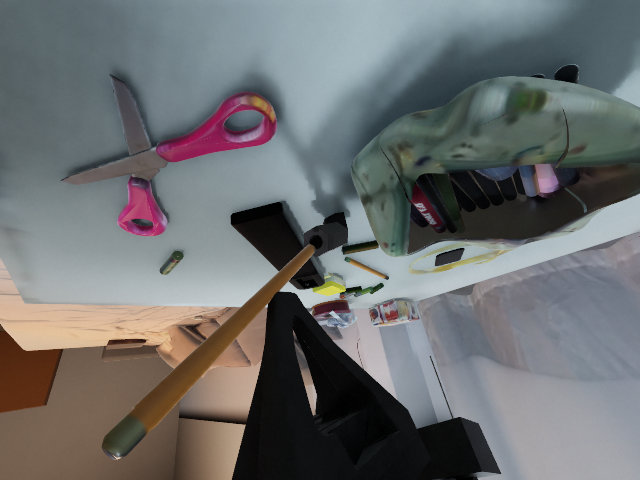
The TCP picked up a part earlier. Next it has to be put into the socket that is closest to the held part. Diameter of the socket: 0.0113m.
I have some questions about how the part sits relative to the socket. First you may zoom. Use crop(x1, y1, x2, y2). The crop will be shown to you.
crop(260, 190, 360, 290)
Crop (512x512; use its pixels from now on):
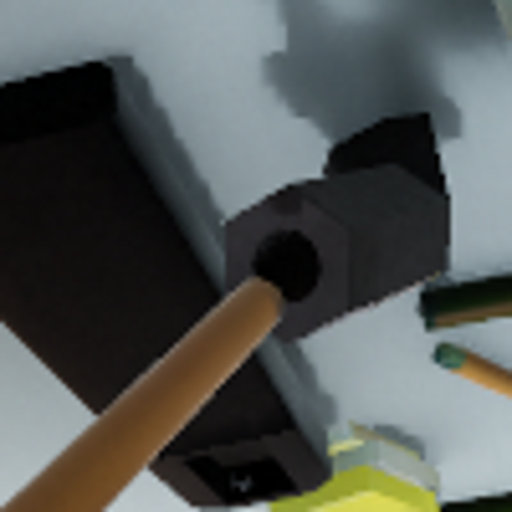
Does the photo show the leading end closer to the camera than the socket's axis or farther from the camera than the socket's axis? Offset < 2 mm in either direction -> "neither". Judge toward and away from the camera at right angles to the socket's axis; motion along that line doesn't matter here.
neither
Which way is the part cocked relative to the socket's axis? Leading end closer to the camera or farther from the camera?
Farther
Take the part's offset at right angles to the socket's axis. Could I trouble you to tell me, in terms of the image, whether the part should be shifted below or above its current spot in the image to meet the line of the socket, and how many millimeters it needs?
Above, 3.7 mm
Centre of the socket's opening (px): (286, 266)
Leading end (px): (262, 300)
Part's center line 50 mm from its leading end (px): (106, 457)
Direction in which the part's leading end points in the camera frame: [0.30, -0.30, 0.91]
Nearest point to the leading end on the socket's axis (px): (252, 276)
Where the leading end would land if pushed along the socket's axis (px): (295, 288)
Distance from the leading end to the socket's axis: 3.7 mm
